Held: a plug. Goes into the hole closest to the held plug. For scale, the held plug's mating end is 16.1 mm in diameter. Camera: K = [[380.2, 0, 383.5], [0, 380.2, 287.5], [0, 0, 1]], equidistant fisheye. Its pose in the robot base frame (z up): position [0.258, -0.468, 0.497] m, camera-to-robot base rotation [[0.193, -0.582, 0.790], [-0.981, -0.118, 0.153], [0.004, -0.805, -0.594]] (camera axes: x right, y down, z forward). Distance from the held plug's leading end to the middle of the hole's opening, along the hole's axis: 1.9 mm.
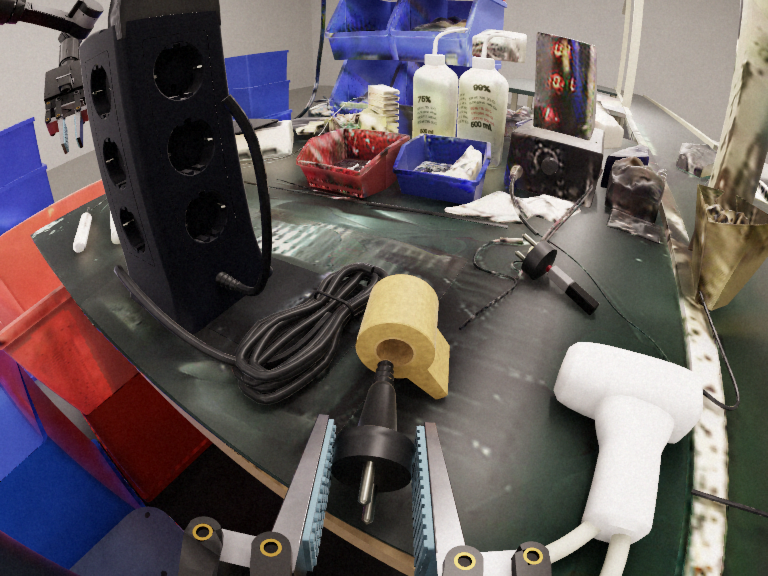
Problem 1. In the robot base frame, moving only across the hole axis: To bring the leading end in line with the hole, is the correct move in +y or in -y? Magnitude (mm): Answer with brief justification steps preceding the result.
Move right ≈ 3.4 mm, along [0.04, -0.99, -0.11]
Move away from the camera ≈ -6.1 mm, along [0.00, 0.11, -0.99]
y: 3.4 × -0.99 + -6.1 × 0.11 = -4.0 mm
Answer: -y, 4.0 mm

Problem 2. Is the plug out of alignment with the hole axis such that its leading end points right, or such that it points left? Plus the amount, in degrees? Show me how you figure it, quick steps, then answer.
Leading end at (386, 362)
50 mm back along its center line: (375, 444)
If it were straight, that would be at (368, 446)
The difference has a component of 6.0 px right
At about 2.38 px/mm, that's 6.0 / 2.38 = 2.5 mm
Its rear end leans asin(2.5 / 50) = 3° that way, so its leading end points left
Answer: Left, 3 degrees

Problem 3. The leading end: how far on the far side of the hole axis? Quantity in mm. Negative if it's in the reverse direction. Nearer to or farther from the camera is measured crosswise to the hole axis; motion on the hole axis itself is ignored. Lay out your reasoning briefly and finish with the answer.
Leading end at (386, 362), hole at (394, 352)
Gap along the axis ≈ 1.9 mm
Pushed straight in, it lands at (386, 359)
Its miss has a component of 8.1 px away from the camera
Scale that way ≈ 1.34 px/mm
Offset = 8.1 / 1.34 = 6.0 mm
Answer: 6.0

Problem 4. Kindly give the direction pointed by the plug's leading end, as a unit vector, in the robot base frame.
[0.99, 0.10, -0.04]

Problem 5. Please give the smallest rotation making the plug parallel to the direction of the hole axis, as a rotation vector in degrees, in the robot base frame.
[0, -2, -3]

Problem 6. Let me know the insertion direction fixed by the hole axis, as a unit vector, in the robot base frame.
[1.00, 0.04, 0.00]

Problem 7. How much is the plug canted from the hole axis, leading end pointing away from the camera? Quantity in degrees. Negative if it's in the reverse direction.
3

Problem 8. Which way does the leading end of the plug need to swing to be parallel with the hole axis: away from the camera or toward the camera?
Toward

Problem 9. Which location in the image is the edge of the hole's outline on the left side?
(376, 349)

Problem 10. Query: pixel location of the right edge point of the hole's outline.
(413, 356)

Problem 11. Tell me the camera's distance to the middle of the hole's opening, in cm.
19.1 cm

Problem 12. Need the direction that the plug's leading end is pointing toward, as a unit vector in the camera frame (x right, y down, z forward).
[0.10, -0.56, 0.83]

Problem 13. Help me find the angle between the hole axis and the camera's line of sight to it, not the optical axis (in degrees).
46 degrees
